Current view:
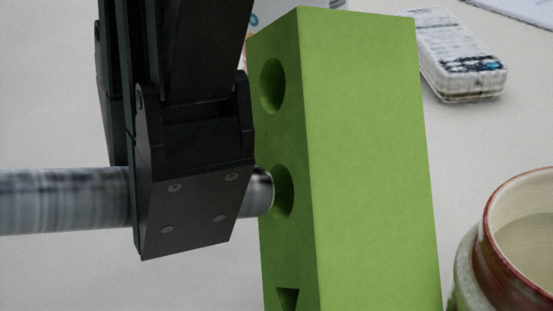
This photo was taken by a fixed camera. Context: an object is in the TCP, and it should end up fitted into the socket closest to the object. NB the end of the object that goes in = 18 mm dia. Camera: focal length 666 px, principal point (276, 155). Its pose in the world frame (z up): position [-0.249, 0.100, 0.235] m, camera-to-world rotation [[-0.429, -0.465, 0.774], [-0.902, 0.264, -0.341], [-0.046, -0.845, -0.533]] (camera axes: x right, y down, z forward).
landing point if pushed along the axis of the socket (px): (284, 189)
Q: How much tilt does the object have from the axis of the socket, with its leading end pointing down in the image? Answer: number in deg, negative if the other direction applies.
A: 0
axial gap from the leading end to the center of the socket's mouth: 7.1 mm
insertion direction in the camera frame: [0.88, -0.01, 0.48]
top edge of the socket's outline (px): (278, 163)
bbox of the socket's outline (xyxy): [266, 163, 294, 221]
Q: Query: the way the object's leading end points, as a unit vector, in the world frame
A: [0.01, -0.96, -0.28]
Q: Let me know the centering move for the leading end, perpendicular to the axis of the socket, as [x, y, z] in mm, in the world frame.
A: [2.1, 0.7, -2.3]
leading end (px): (264, 190)
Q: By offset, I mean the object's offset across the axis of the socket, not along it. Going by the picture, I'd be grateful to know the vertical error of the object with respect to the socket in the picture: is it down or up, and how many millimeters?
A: Up, 0.9 mm
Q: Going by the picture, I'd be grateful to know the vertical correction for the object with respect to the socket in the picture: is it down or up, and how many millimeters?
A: Down, 0.9 mm
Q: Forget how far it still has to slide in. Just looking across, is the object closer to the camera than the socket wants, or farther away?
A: closer
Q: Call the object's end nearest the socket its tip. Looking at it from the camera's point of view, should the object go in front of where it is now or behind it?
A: behind
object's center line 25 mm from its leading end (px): (191, 193)
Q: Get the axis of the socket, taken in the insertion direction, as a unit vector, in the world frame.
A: [0.00, -0.96, -0.28]
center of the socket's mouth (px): (279, 192)
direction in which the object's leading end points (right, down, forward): [0.87, -0.02, 0.49]
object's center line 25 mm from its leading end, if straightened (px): (191, 193)
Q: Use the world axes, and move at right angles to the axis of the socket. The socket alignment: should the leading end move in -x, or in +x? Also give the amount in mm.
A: 2.1 mm +x
